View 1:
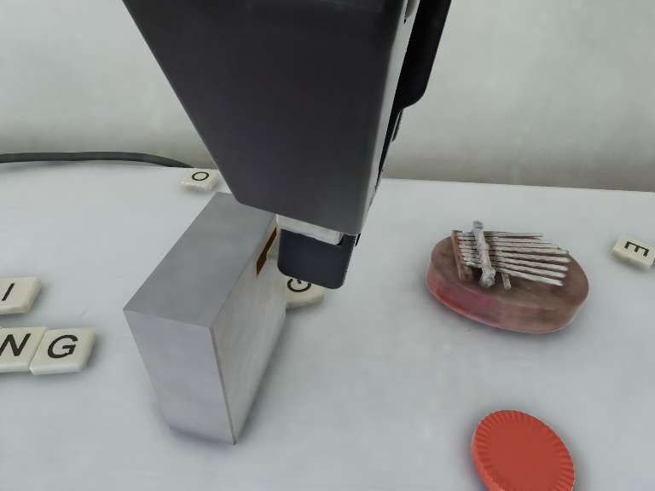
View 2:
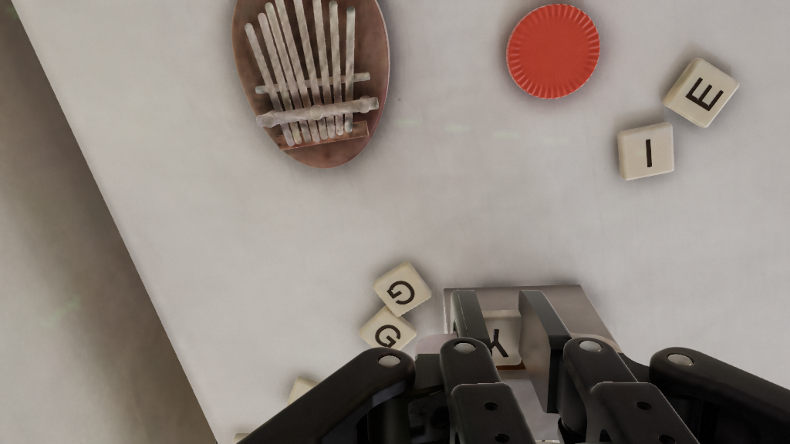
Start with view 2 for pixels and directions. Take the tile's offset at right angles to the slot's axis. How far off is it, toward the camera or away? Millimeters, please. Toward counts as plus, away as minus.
+1.8 mm

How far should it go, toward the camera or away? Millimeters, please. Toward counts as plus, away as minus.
-1.8 mm

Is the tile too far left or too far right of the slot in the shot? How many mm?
Left, 4.0 mm

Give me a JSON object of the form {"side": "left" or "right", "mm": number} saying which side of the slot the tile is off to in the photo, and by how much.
{"side": "left", "mm": 4.0}

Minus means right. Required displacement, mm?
-4.0 mm

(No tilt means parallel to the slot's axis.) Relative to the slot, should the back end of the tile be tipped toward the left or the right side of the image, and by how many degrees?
Toward the left side, 2.8 degrees

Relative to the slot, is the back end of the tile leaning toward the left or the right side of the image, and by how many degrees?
Toward the right side, 2.8 degrees

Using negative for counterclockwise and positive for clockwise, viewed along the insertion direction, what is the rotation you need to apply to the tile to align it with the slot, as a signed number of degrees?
+4.9°

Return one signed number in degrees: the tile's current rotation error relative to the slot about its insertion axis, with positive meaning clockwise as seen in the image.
-4.9

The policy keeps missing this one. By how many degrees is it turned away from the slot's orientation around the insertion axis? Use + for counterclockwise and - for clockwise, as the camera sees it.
4.9°
